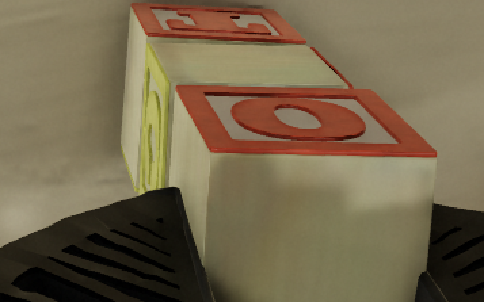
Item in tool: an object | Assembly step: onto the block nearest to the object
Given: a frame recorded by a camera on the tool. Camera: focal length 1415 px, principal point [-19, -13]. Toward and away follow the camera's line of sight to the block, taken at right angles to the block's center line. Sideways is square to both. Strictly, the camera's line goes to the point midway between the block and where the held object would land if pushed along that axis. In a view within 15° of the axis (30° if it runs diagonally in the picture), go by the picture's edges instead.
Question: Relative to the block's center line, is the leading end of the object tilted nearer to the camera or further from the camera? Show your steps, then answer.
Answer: If it were straight, the object would be seen about 21° from end-on
It's seen about 23° from end-on
Its tail end leans 23 - 21 = 2° further from the camera, so its leading end points nearer to the camera
=> Nearer
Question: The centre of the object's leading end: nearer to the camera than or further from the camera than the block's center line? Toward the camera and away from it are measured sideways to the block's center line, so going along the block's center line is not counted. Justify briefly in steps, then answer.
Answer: Leading end at [266, 184], block at [255, 169]
Gap along the axis ≈ 19.1 mm
Pushed straight on, it lands at [243, 147]
Its miss has a component of 25.9 px nearer to the camera
Scale that way ≈ 5.94 px/mm
Offset = 25.9 / 5.94 = 4.4 mm
=> Nearer
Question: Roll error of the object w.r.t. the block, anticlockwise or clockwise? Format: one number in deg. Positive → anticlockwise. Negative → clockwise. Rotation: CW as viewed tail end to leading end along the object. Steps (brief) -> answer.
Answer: Across its leading end, its midline runs from [168, 182] to [363, 186]
Matched to the block, that would run from [168, 182] to [363, 186]
So it's rolled about 0°
=> 0
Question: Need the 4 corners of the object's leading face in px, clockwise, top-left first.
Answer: [174, 84], [372, 89], [354, 281], [162, 277]
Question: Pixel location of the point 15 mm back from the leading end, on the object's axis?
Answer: [290, 222]
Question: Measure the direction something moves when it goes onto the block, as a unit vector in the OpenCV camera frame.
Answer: [0.00, -0.18, 0.98]
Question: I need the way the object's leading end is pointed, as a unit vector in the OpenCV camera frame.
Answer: [-0.02, -0.21, 0.98]
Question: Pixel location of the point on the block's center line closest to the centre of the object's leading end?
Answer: [279, 209]
